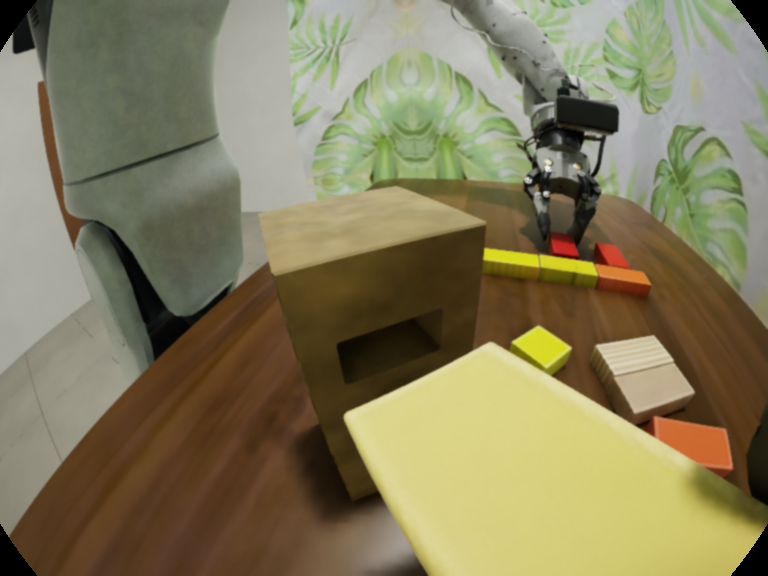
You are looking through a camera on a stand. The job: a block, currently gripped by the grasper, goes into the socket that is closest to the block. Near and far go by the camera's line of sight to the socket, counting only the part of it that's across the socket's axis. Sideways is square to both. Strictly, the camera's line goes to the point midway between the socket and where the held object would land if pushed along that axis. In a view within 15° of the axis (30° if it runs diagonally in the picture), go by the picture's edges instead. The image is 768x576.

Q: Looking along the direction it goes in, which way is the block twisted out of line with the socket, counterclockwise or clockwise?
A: It's twisted 5° counterclockwise out of line.
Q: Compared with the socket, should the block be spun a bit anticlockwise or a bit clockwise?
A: clockwise
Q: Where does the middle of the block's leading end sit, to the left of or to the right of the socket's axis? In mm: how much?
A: 1.5 mm left
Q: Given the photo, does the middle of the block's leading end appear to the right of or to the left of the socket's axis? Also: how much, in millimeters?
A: 1.5 mm left
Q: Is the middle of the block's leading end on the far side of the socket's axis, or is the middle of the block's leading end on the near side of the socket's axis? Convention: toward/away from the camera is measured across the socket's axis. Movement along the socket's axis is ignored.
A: Near side
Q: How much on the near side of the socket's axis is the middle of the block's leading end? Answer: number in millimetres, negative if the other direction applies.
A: +12.0
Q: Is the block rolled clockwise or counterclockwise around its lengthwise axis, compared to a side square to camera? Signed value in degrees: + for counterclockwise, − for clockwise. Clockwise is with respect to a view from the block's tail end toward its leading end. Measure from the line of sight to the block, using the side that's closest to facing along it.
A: -21
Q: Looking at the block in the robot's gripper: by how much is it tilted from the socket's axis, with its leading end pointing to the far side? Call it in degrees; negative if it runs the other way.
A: +12
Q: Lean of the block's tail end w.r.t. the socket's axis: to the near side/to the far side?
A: Near side
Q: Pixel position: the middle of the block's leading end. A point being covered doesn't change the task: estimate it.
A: x=429, y=404
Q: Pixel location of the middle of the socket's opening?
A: x=394, y=347
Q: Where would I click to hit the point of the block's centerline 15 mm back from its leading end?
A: x=479, y=457
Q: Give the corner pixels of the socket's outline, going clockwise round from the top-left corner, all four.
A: x=335, y=343, x=443, y=307, x=440, y=349, x=345, y=385
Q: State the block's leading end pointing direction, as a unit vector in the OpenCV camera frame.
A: [-0.38, -0.24, 0.89]
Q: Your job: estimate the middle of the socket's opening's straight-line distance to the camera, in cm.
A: 8.3 cm
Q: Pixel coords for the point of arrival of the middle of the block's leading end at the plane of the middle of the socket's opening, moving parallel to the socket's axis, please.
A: x=369, y=323
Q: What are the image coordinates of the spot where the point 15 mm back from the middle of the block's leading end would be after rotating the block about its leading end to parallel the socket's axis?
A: x=477, y=468
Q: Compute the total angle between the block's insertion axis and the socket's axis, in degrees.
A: 13
